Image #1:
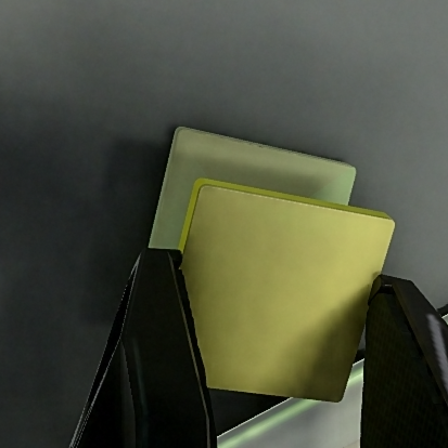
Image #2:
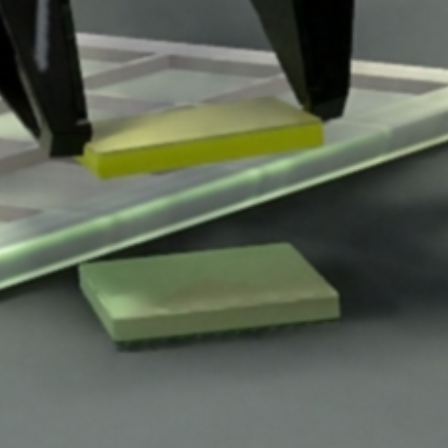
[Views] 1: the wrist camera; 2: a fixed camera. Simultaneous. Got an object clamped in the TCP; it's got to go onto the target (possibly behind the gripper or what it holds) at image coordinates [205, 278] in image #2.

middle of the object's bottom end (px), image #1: [269, 291]
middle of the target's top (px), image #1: [248, 238]
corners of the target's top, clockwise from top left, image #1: [178, 127], [358, 167], [313, 340], [136, 311]
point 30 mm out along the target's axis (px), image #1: [306, 298]
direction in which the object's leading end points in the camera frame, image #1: [-0.30, -0.33, 0.89]
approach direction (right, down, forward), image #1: [-0.28, -0.25, 0.93]
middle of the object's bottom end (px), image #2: [191, 149]
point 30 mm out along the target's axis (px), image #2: [190, 30]
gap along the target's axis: 15 mm
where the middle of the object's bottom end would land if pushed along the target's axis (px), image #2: [199, 271]
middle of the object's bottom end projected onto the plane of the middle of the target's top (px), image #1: [243, 261]

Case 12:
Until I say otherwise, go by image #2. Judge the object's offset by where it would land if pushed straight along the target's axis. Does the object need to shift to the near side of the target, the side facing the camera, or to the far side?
near

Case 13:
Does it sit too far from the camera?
Yes.

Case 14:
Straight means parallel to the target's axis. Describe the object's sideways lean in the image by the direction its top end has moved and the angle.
Left, 4°

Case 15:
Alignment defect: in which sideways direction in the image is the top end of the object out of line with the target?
Left

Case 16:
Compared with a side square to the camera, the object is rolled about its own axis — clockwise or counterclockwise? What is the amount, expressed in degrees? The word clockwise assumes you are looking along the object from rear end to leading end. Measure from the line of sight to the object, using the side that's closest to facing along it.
counterclockwise, 10°

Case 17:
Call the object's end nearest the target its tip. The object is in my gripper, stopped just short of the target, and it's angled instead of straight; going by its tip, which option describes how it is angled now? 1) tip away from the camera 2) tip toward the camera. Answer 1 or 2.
2
